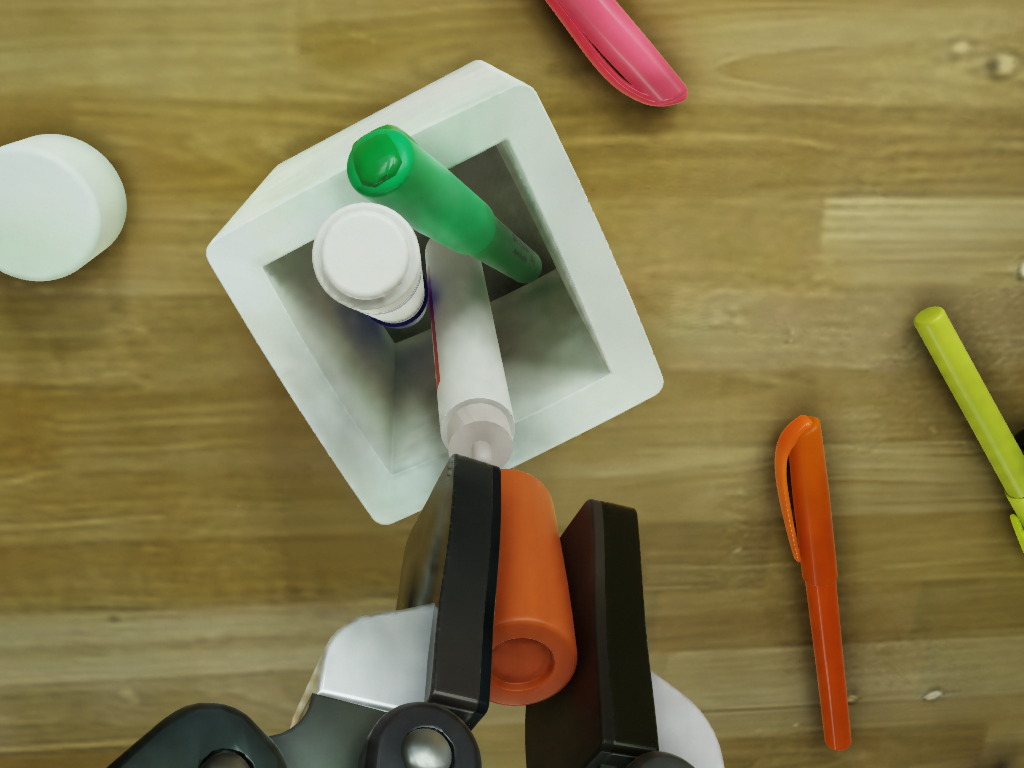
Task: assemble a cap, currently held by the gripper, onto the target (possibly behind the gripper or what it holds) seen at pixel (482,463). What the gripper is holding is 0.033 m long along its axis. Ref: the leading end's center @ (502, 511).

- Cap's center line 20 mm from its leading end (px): (511, 596)
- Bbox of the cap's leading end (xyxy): [451, 467, 553, 552]
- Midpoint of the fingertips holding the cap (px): (512, 526)
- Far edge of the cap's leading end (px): (509, 551)
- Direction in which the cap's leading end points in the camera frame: [-0.07, -0.46, 0.88]
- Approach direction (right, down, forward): [-0.10, -0.36, 0.93]
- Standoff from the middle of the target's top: 24 mm
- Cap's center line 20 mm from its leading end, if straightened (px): (515, 583)
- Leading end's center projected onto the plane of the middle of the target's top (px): (490, 446)
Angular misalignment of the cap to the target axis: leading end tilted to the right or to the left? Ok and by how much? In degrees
2° right
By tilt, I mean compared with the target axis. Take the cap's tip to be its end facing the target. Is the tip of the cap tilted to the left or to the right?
The tip is tilted to the right.
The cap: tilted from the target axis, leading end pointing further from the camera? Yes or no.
No
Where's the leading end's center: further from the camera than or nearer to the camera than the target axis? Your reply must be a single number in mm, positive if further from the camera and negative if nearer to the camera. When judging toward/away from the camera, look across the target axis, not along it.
-3
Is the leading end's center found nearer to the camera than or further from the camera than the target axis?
Nearer
